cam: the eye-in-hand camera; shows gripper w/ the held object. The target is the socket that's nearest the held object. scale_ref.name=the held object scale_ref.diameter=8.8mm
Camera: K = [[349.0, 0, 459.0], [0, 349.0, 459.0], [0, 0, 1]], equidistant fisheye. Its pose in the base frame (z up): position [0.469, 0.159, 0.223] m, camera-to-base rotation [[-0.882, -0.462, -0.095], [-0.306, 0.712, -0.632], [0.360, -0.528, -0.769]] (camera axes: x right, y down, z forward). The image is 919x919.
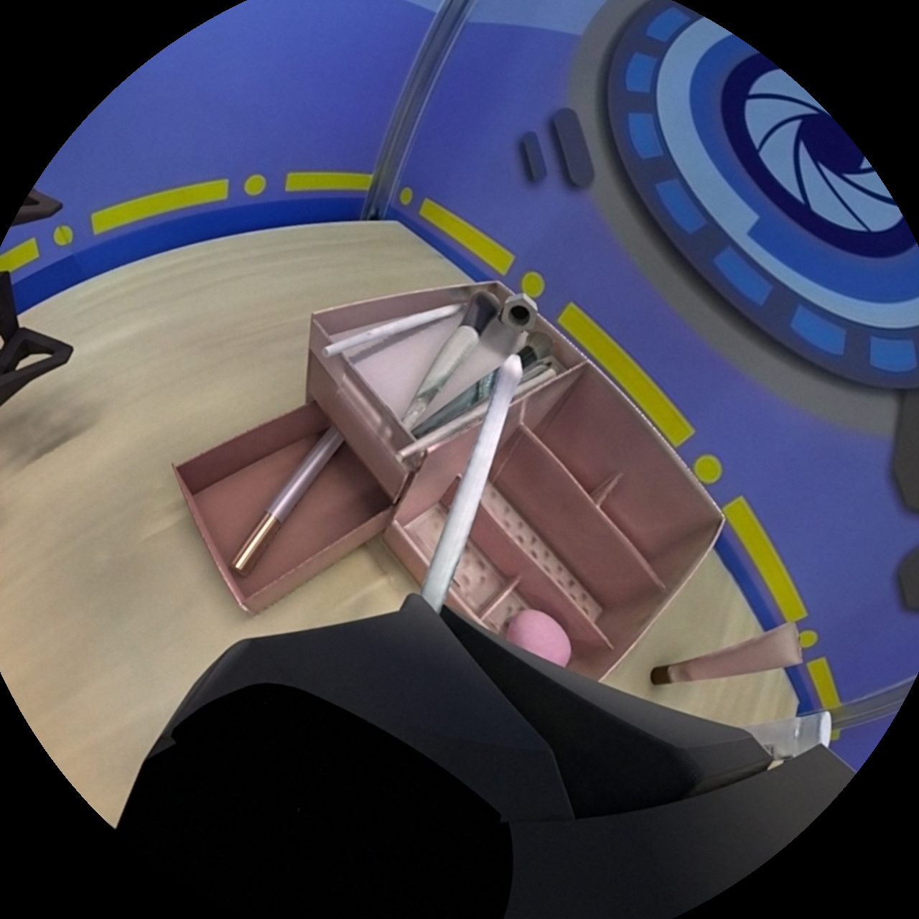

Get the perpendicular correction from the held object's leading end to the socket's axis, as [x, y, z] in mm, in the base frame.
[2.3, -0.8, 2.4]
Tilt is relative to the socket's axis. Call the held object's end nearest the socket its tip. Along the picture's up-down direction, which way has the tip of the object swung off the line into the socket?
Upward
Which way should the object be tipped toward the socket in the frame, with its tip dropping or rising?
dropping
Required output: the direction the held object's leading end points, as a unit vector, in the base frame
[0.06, -0.98, 0.18]
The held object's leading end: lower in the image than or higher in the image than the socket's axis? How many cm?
0.33 cm lower
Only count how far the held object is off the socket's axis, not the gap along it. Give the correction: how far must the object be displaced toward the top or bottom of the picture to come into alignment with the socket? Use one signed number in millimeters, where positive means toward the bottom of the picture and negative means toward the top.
-3.3 mm
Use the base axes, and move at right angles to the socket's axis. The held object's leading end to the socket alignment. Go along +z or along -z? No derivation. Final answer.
+z
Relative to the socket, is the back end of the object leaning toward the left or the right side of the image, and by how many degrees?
Toward the left side, 9 degrees
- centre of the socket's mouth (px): [519, 315]
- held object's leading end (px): [515, 358]
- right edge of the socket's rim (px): [530, 316]
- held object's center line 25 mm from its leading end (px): [499, 405]
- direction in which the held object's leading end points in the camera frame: [0.31, -0.82, 0.48]
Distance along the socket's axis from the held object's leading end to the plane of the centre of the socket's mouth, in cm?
Unclear when looking along the axis: probably 8.50 to 10.90 cm. A look from the side would settle it.
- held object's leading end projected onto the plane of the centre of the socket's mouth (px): [520, 320]
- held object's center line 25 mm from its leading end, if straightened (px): [512, 377]
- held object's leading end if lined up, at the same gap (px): [513, 349]
